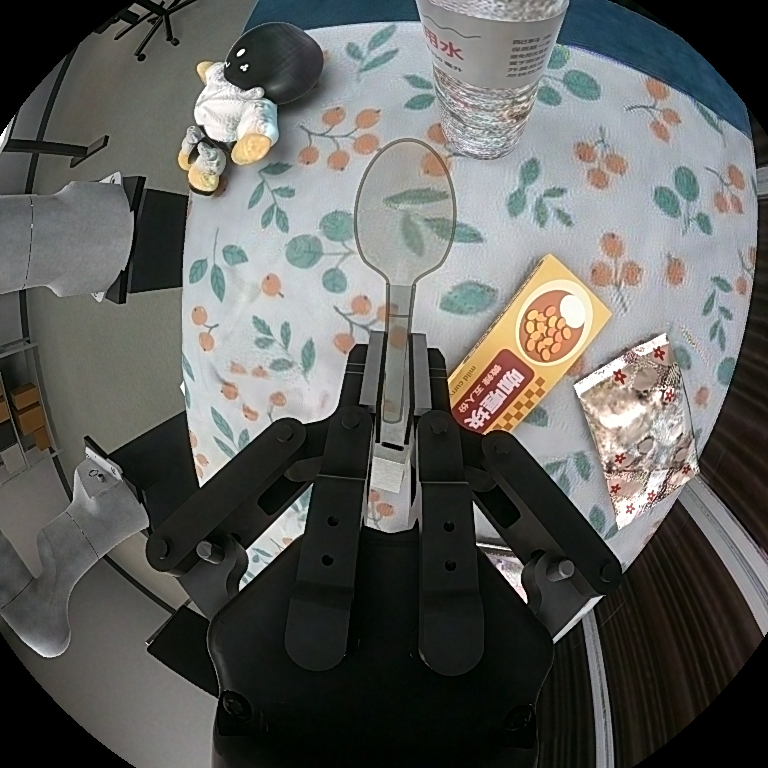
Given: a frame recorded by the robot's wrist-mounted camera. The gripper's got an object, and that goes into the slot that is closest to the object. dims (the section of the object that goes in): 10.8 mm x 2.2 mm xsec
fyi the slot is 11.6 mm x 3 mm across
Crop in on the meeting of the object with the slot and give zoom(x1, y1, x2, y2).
zoom(330, 380, 430, 480)
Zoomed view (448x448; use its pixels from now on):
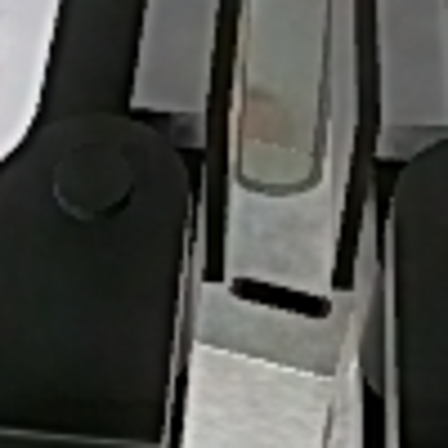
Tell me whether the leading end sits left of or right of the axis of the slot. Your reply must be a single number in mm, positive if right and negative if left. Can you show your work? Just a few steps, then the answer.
Leading end at (274, 193), slot at (280, 297)
Gap along the axis ≈ 29.3 mm
Pushed straight in, it lands at (264, 308)
Its miss has a component of 15.3 px left
Scale that way ≈ 7.36 px/mm
Offset = 15.3 / 7.36 = 2.1 mm
Answer: -2.1
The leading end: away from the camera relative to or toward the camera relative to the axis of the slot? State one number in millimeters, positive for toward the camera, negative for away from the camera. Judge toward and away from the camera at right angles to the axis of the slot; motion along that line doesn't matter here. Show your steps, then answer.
Leading end at (274, 193), slot at (280, 297)
Gap along the axis ≈ 29.3 mm
Pushed straight in, it lands at (264, 308)
Its miss has a component of 12.5 px toward the camera
Scale that way ≈ 6.45 px/mm
Offset = 12.5 / 6.45 = 1.9 mm
Answer: 1.9
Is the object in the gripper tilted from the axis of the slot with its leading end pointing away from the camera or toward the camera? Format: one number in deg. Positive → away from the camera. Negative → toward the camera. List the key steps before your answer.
If it were straight, the object would be seen about 33° from end-on
It's seen about 31° from end-on
Its rear end leans 33 - 31 = 2° toward the camera, so its leading end points away from the camera
Answer: 2
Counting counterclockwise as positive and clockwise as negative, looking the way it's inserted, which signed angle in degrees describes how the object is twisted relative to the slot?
13°
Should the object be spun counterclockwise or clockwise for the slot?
Clockwise
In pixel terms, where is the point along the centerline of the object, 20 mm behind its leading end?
(281, 96)
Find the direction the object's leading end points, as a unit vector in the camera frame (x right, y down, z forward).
[-0.02, 0.62, 0.79]
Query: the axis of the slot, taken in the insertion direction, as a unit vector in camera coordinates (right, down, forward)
[-0.03, 0.64, 0.77]
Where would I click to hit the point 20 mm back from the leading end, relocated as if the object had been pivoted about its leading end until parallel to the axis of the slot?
(283, 92)
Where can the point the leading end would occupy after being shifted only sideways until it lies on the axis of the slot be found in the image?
(293, 181)
